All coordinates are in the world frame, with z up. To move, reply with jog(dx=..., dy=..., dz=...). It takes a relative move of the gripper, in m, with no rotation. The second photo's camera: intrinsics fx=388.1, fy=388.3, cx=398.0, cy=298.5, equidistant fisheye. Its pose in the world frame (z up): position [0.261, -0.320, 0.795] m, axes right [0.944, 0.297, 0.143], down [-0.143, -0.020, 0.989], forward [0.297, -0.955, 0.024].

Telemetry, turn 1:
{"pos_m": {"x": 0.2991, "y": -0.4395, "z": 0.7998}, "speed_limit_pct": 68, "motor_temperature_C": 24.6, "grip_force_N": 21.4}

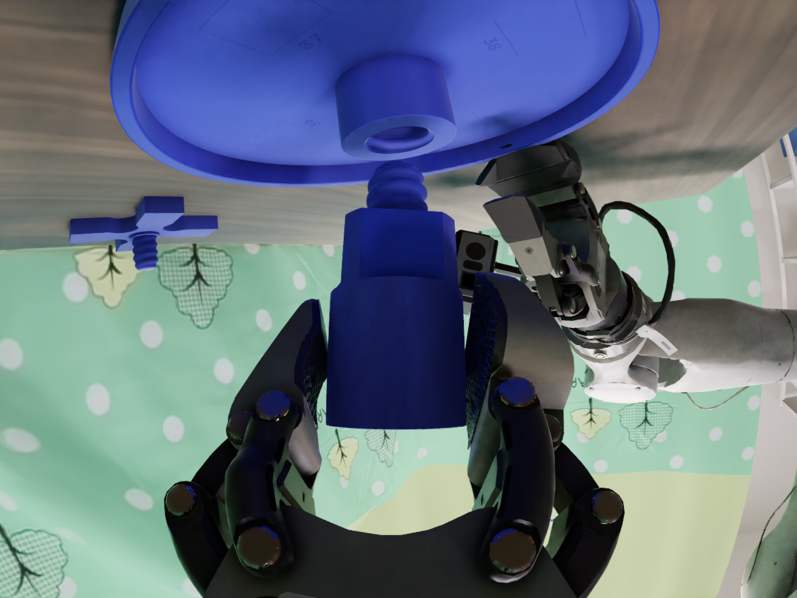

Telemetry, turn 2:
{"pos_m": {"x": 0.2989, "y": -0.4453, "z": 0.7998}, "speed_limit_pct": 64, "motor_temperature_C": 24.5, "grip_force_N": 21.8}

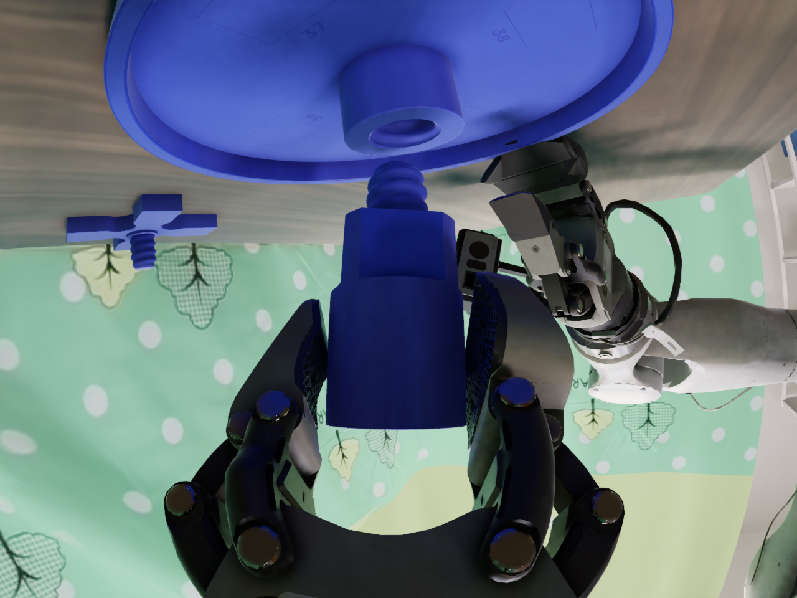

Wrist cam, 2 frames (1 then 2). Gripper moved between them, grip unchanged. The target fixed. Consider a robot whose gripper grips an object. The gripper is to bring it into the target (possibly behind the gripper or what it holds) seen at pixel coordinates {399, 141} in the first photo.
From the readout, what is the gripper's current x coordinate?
0.2989 m
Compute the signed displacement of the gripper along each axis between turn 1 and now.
{"x": -0.0002, "y": -0.0058, "z": 0.0000}
